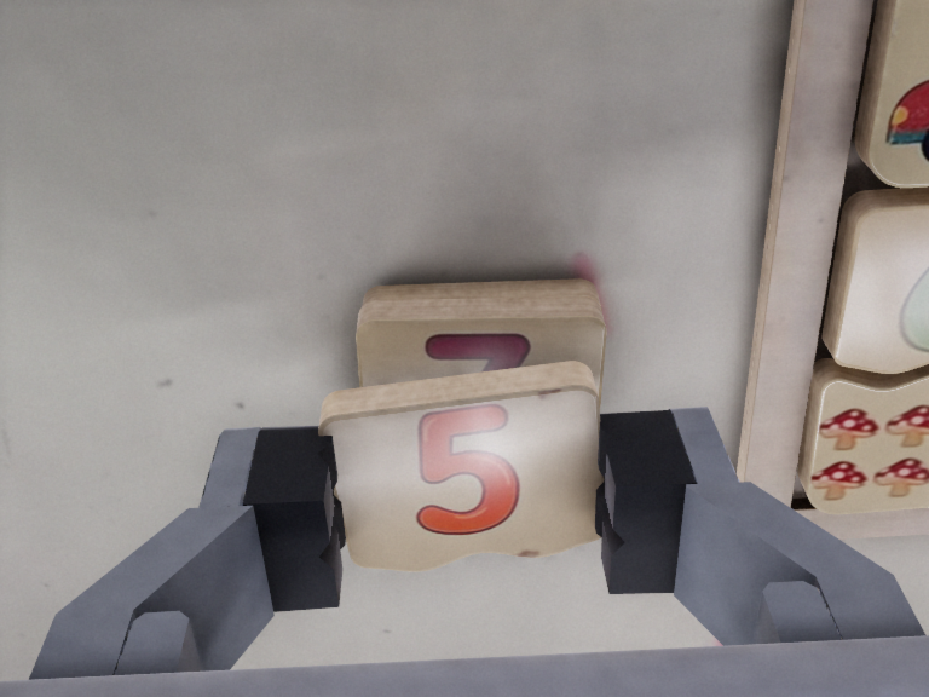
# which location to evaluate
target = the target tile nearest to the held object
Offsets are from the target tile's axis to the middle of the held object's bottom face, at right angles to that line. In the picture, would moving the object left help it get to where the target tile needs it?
No

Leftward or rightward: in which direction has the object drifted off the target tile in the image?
Leftward

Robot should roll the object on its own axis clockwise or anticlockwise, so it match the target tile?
clockwise

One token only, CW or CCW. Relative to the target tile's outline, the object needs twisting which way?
CW

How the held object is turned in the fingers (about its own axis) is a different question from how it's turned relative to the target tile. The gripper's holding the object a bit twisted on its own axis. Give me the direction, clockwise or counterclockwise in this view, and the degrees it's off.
Counterclockwise, 6°

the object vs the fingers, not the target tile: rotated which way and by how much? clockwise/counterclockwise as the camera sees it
counterclockwise, 6°

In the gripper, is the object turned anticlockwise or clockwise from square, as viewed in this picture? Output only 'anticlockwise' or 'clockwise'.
anticlockwise
